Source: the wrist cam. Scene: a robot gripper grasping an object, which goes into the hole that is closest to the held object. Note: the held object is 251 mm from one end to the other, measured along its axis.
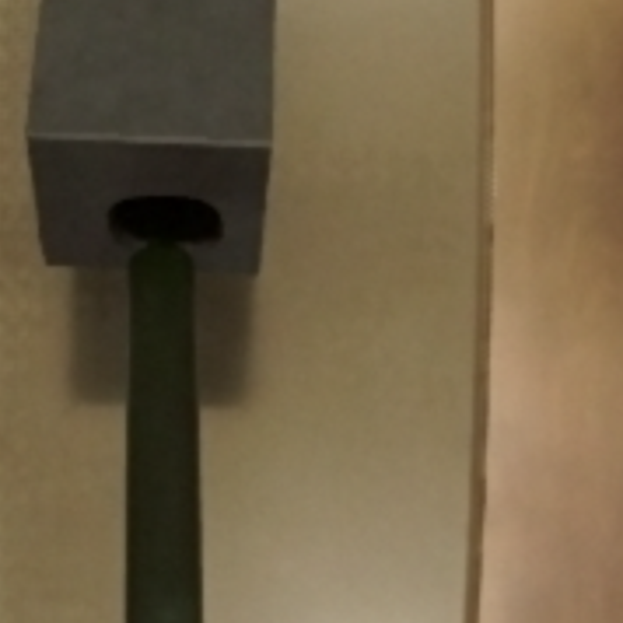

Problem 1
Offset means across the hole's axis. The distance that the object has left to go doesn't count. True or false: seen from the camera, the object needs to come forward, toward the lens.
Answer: True

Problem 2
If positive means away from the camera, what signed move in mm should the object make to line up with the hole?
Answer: -3 mm

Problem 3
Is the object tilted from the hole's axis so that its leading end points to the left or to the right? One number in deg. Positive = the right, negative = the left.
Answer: -3

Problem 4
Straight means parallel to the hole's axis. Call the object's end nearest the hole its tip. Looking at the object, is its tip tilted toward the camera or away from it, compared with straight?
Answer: away

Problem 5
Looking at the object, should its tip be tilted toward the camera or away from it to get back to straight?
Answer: toward

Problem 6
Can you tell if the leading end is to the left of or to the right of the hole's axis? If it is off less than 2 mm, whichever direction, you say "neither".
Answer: neither

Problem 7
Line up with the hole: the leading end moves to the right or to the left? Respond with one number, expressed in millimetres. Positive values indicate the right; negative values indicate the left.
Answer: 0
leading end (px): (161, 261)
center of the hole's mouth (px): (165, 226)
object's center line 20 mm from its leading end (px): (162, 404)
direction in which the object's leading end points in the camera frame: [0.02, -0.73, 0.68]
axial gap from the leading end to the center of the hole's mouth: 3 mm
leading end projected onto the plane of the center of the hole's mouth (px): (162, 239)
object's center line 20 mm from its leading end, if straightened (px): (151, 423)
